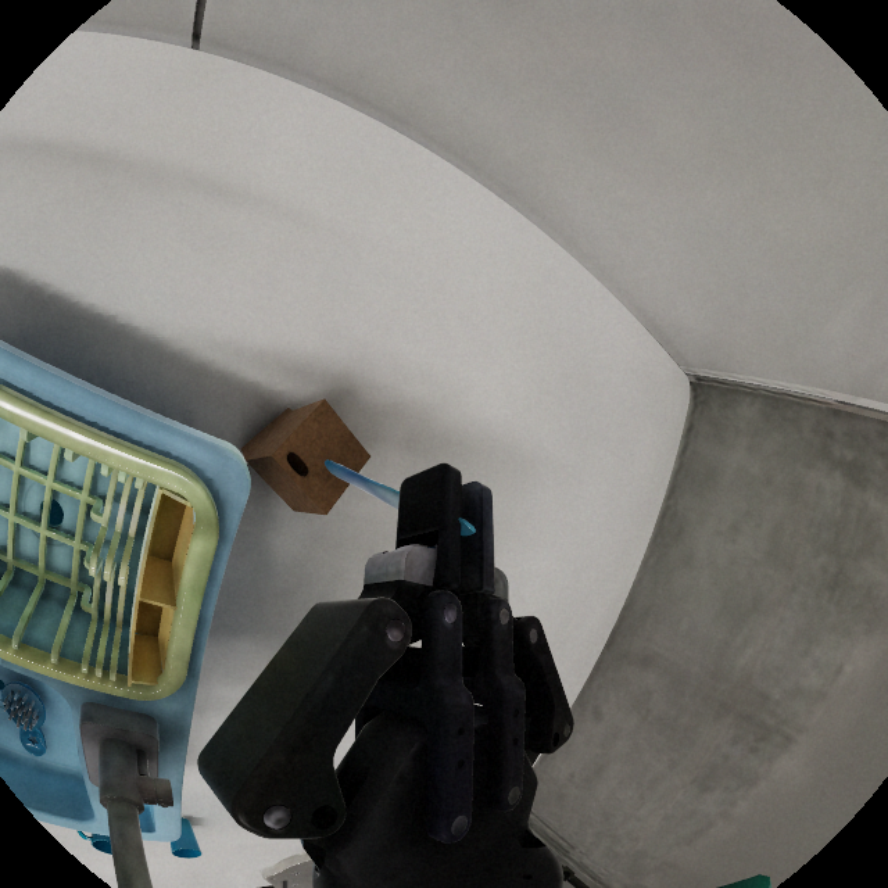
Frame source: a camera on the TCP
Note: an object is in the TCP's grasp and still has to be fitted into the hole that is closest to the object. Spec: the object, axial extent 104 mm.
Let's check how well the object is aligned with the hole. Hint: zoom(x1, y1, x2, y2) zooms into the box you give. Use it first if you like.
zoom(240, 400, 380, 540)
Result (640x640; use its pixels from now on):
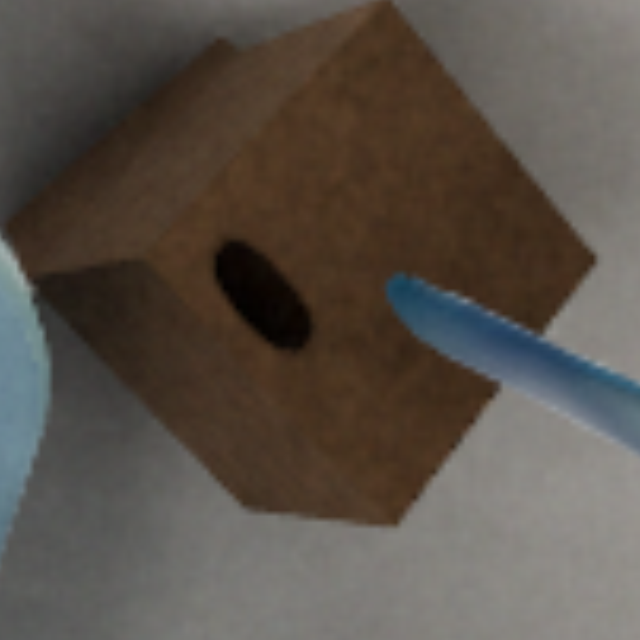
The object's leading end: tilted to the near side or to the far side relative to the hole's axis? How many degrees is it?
far side, 7°
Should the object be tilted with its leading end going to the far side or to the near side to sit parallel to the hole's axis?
near side
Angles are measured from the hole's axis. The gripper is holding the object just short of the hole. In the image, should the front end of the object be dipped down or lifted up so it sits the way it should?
down
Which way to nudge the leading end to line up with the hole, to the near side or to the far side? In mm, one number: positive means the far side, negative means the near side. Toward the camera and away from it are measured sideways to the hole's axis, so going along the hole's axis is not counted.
-6.8
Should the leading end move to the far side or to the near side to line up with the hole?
near side
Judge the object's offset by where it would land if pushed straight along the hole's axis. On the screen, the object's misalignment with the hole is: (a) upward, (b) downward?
(b) downward
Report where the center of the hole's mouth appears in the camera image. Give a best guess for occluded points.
(263, 296)
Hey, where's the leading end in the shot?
(400, 302)
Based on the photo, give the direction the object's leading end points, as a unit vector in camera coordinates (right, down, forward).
[-0.66, -0.15, 0.74]
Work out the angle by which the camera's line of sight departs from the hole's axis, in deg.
26°
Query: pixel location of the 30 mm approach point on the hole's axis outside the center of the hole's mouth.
(388, 283)
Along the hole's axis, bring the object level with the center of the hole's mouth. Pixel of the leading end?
(315, 309)
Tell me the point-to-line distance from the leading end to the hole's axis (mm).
7.1 mm
